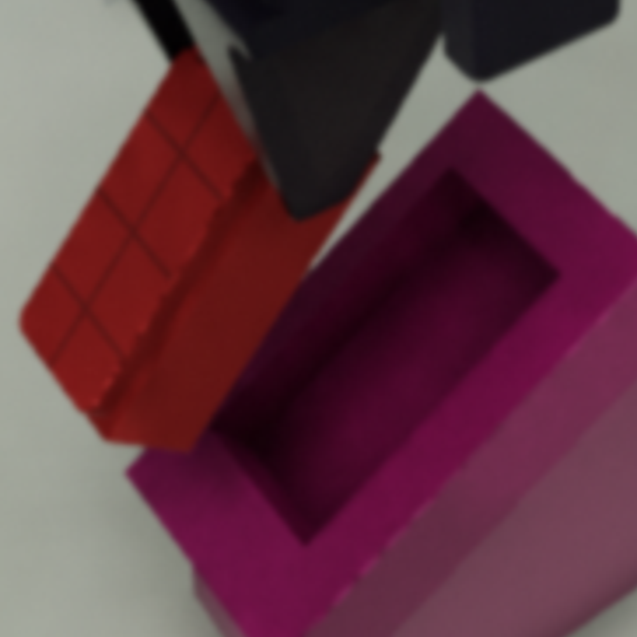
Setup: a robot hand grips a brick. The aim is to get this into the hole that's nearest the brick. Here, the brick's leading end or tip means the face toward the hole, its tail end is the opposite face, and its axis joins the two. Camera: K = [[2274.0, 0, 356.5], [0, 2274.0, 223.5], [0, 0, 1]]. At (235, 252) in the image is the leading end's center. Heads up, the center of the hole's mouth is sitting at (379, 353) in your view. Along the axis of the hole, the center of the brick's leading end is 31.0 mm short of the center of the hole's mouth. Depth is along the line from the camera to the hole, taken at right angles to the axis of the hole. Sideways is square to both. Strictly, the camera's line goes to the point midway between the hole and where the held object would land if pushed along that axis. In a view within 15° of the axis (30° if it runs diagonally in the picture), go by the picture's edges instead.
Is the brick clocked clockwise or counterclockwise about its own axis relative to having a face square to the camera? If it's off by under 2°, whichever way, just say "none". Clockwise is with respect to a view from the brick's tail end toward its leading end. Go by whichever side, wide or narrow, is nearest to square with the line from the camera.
Clockwise

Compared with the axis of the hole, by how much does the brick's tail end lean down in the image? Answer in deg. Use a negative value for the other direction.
15.2

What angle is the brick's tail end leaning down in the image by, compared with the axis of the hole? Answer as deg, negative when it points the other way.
15.2

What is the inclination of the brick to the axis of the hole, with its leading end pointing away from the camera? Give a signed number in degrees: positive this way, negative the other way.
-3.0

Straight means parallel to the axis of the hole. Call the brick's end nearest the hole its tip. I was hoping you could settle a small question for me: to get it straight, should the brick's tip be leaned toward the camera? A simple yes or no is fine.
No

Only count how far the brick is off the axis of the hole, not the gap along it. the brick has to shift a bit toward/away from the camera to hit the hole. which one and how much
toward, 14.5 mm

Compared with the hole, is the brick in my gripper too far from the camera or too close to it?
It's too far from the camera.
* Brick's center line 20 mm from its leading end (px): (150, 235)
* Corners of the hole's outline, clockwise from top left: (450, 165), (560, 274), (304, 548), (208, 427)
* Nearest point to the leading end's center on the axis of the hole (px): (287, 293)
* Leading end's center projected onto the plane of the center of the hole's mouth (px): (328, 313)
